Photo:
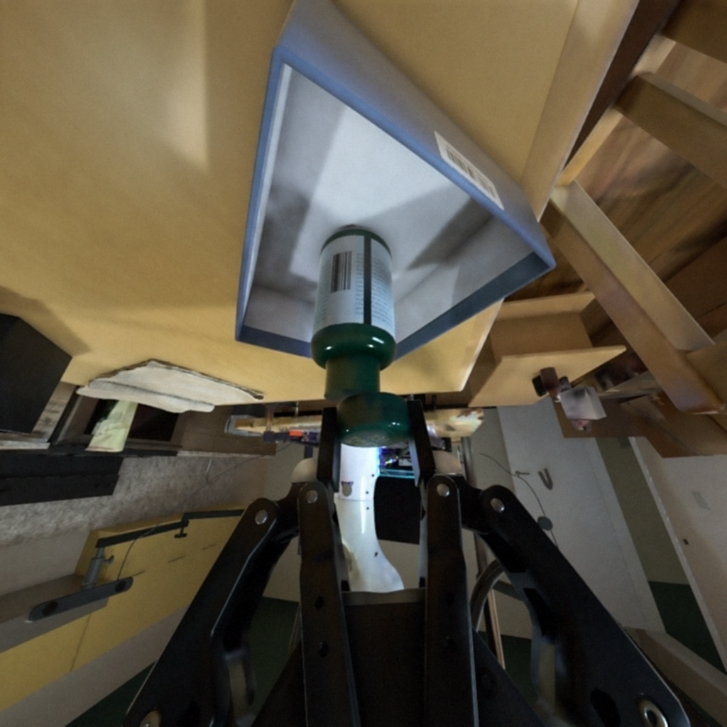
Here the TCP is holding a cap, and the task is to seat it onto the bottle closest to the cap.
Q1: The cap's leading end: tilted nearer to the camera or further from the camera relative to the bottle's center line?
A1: Further
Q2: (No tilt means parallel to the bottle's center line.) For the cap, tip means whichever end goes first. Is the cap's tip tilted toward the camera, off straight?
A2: No.
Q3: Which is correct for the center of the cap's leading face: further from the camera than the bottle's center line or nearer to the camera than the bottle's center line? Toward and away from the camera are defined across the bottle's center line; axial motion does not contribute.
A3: Further
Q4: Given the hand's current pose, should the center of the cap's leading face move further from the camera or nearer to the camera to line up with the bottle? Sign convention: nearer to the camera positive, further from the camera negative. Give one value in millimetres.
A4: 5.3
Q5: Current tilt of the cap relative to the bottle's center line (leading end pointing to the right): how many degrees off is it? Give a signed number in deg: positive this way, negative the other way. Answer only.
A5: -3
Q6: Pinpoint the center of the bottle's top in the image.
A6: x=352, y=397
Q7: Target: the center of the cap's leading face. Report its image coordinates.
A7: x=371, y=406
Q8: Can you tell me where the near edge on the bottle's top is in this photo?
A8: x=351, y=389
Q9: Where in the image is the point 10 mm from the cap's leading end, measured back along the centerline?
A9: x=373, y=424
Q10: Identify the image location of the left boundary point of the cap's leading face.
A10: x=336, y=408
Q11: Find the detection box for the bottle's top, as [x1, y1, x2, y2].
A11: [323, 389, 380, 404]
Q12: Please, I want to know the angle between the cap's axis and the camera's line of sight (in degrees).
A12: 67
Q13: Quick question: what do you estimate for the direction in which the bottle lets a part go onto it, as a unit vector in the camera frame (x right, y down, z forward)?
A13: [0.01, -0.92, 0.39]
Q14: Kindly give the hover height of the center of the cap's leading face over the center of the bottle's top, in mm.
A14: 4.0
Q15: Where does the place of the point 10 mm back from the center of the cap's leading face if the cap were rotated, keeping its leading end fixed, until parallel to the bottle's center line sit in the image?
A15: x=371, y=425
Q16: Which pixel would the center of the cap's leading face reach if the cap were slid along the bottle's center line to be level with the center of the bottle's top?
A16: x=371, y=400
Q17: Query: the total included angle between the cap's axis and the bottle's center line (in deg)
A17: 11
